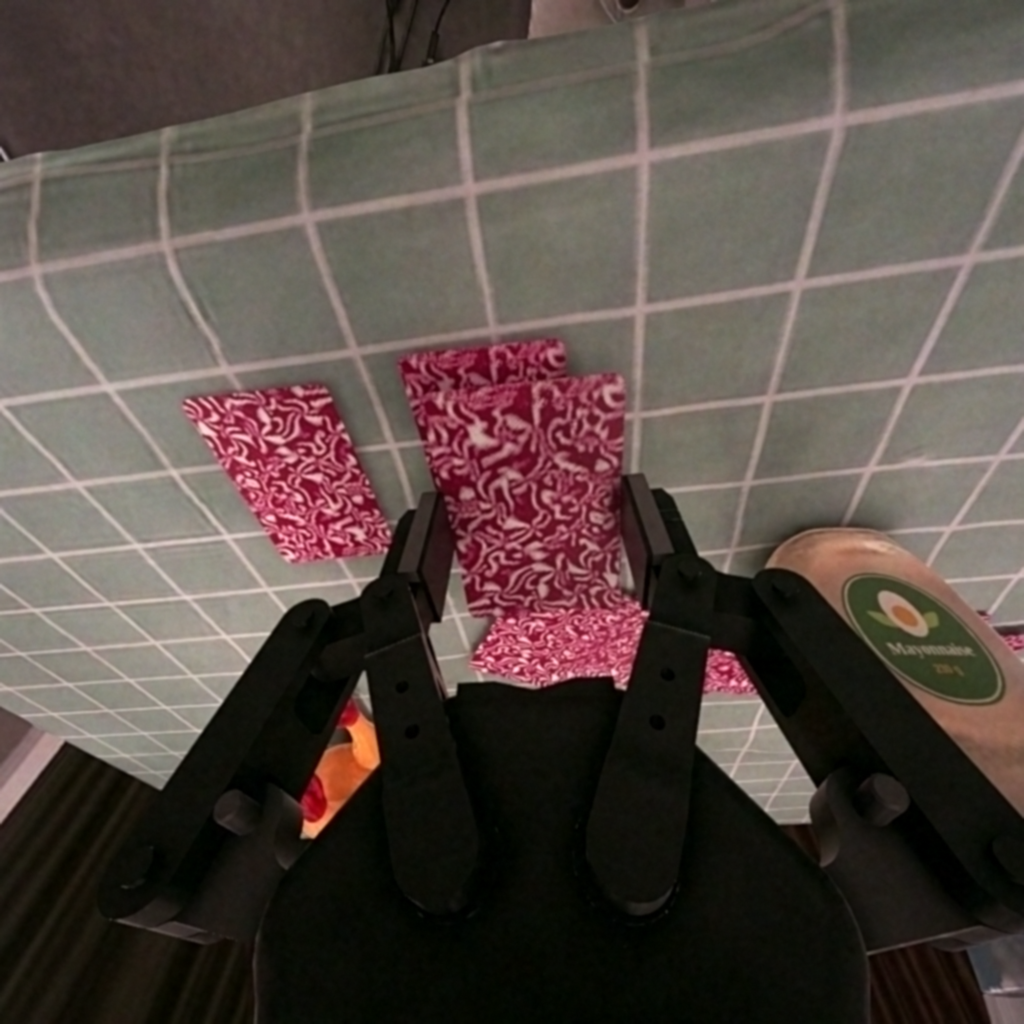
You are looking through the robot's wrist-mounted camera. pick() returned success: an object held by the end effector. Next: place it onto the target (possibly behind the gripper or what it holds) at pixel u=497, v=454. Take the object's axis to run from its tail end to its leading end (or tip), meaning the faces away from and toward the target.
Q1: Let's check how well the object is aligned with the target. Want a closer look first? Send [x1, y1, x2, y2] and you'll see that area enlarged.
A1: [220, 160, 680, 620]
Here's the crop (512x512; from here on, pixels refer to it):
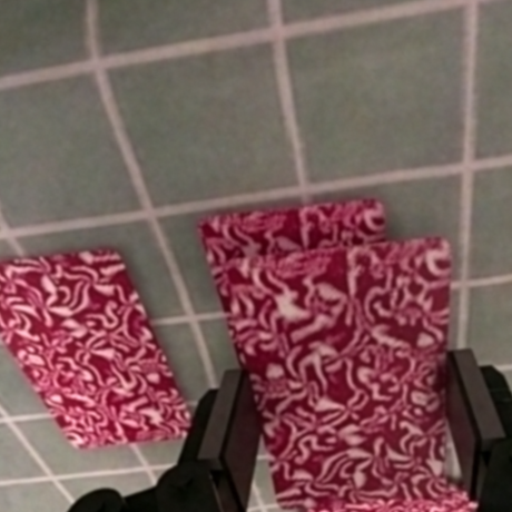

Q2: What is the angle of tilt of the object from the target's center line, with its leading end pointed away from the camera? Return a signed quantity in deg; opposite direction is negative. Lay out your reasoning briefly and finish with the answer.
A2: Leading end at (349, 391)
10 mm back along its center line: (350, 410)
If it were straight, that would be at (349, 414)
The difference has a component of 3.6 px nearer to the camera
At about 2.64 px/mm, that's 3.6 / 2.64 = 1.4 mm
Its tail end leans asin(1.4 / 10) = 8° that way, so its leading end points further from the camera
Final answer: +8

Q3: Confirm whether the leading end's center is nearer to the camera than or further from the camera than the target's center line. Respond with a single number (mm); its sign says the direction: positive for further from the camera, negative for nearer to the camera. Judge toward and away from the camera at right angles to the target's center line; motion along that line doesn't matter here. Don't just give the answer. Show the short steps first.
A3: Leading end at (349, 391), target at (308, 327)
Gap along the axis ≈ 36.4 mm
Pushed straight on, it lands at (346, 323)
Its miss has a component of 4.9 px nearer to the camera
Scale that way ≈ 2.41 px/mm
Offset = 4.9 / 2.41 = 2.0 mm
Final answer: -2.0

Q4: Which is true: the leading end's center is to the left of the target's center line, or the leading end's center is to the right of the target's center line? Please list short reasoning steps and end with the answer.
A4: Leading end at (349, 391), target at (308, 327)
Gap along the axis ≈ 36.4 mm
Pushed straight on, it lands at (346, 323)
Its miss has a component of 38.4 px to the right
Scale that way ≈ 2.84 px/mm
Offset = 38.4 / 2.84 = 13.5 mm
Final answer: right

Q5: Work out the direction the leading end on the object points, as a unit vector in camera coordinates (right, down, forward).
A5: [0.01, -0.54, 0.84]

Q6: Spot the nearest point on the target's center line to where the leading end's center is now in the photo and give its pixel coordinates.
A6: (303, 395)
